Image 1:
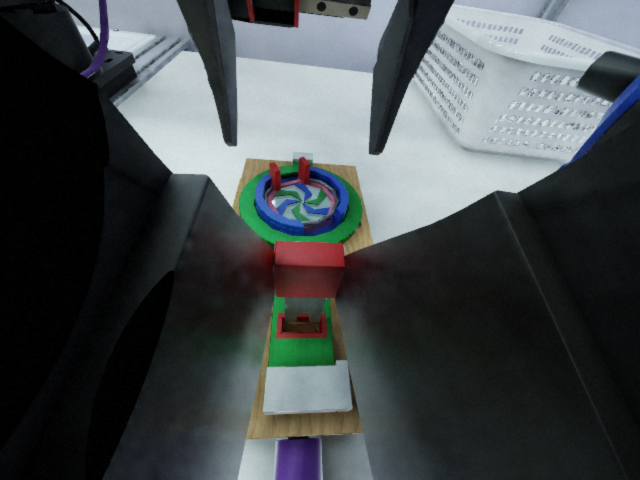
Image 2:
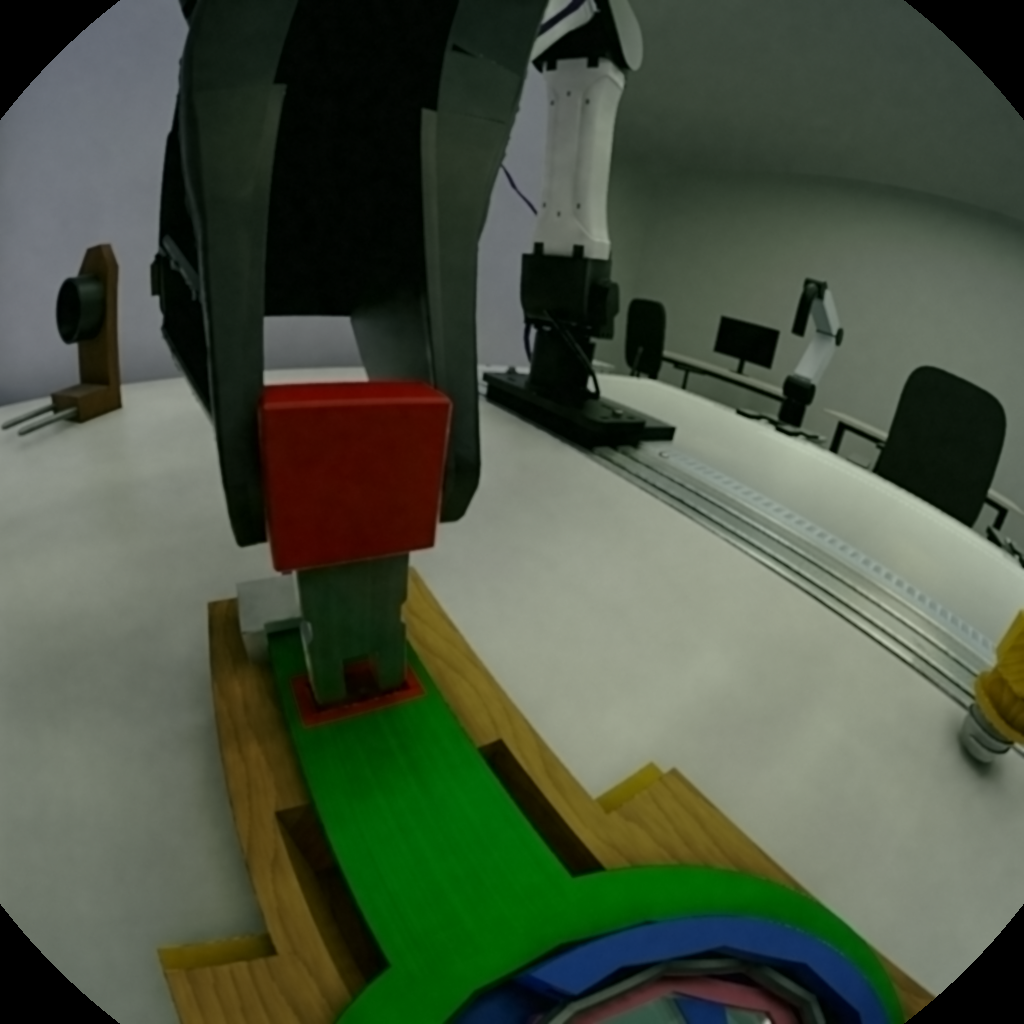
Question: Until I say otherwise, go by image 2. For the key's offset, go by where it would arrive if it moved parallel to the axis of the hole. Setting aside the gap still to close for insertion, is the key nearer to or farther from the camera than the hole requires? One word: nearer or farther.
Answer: nearer
